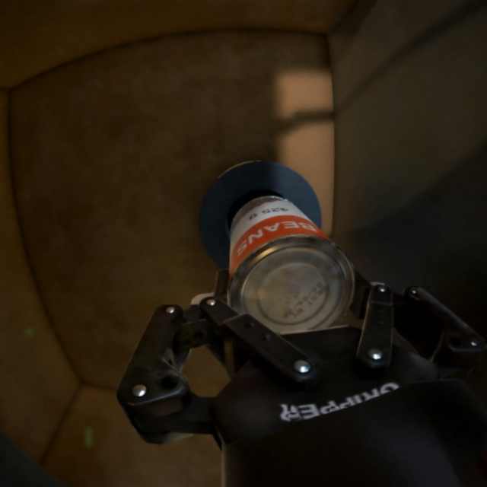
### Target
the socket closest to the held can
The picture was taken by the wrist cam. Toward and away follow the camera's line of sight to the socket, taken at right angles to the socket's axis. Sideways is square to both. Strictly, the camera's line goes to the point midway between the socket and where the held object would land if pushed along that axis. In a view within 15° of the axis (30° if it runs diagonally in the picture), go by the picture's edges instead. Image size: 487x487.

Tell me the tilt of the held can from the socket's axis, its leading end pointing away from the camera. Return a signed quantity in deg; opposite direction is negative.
-1.5
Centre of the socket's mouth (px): (261, 224)
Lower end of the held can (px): (269, 234)
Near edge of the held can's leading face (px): (254, 199)
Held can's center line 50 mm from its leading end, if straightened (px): (277, 253)
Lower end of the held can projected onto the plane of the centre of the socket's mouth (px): (266, 227)
